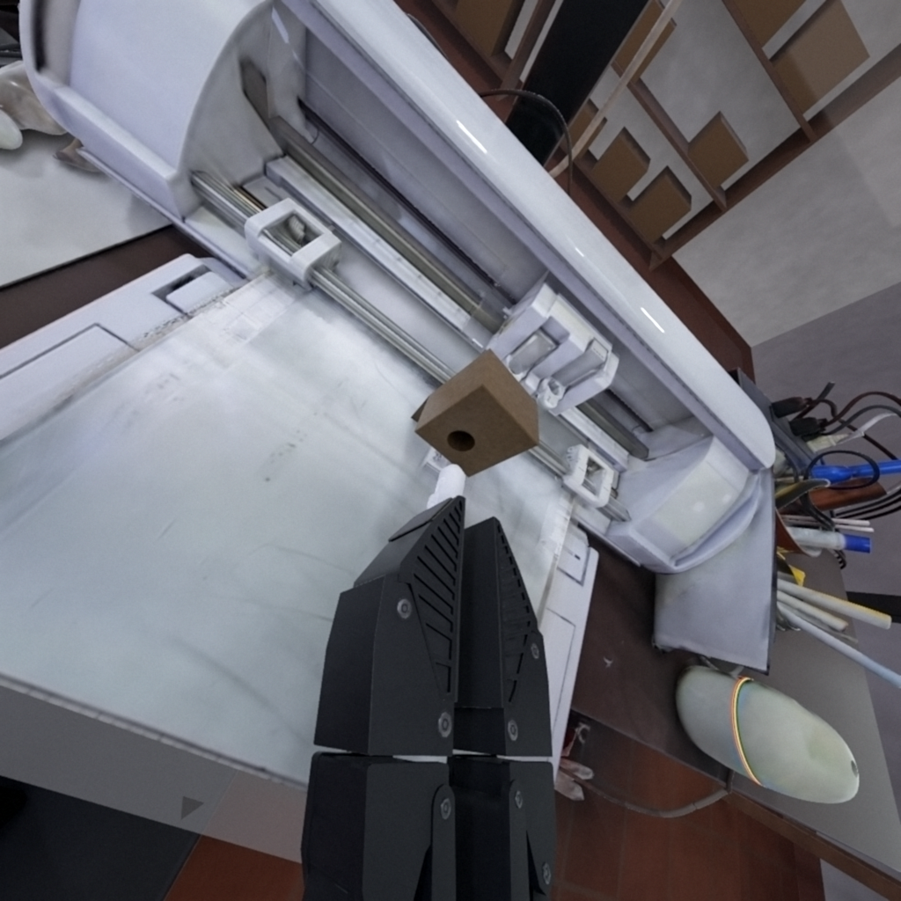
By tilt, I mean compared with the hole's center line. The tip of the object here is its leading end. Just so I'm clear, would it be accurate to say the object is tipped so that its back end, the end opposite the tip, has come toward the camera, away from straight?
No
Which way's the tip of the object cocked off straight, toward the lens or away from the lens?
Toward
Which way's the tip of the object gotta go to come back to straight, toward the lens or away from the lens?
Away
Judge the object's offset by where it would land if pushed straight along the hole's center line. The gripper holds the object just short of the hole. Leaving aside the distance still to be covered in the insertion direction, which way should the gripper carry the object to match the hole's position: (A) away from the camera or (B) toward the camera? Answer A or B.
B
